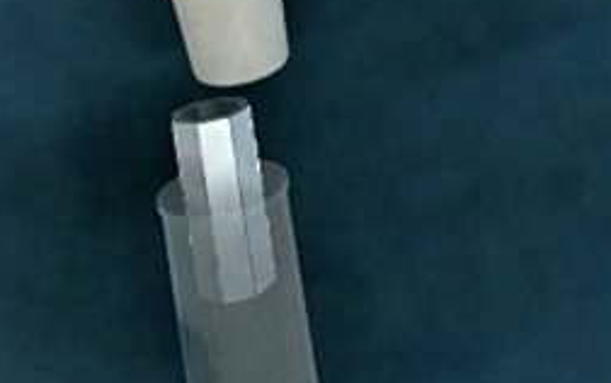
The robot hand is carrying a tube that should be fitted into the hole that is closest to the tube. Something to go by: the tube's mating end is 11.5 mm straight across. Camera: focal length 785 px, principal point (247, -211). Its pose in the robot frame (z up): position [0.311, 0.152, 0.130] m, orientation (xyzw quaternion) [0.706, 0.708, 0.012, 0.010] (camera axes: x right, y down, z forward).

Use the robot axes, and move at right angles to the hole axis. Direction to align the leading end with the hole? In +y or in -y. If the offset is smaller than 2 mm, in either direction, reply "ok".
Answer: +y
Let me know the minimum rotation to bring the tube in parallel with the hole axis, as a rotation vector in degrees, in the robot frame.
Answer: [-2, 8, 2]
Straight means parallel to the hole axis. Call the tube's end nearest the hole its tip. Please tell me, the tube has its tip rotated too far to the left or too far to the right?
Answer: Too far to the right.
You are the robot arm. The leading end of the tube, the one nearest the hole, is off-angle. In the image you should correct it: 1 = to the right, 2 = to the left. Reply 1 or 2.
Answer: 2
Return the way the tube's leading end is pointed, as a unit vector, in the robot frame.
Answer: [-0.98, -0.17, -0.13]
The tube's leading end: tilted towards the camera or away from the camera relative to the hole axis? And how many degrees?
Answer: Away, 7.7°
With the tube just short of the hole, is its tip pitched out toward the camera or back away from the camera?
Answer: Back away from the camera
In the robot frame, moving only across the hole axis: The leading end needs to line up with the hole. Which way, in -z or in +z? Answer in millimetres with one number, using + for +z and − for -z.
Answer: -2.8
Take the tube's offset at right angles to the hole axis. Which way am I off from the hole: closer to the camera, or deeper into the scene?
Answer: Closer to the camera.
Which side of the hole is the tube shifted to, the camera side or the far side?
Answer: The camera side, 2.2 mm.
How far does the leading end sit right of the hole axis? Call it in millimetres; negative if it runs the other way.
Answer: -6.1
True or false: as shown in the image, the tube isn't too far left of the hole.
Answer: False
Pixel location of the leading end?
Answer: (210, 110)
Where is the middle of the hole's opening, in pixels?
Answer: (242, 65)
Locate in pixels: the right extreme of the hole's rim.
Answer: (283, 55)
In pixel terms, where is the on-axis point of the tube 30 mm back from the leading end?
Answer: (242, 319)
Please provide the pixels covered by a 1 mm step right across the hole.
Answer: 6.5
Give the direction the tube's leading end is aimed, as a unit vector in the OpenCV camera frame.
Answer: [-0.16, -0.98, 0.10]
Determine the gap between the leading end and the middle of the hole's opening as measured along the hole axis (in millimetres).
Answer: 4.6 mm
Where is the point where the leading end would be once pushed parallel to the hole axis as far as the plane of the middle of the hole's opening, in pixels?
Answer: (204, 80)
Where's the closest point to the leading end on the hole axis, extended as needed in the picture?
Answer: (248, 94)
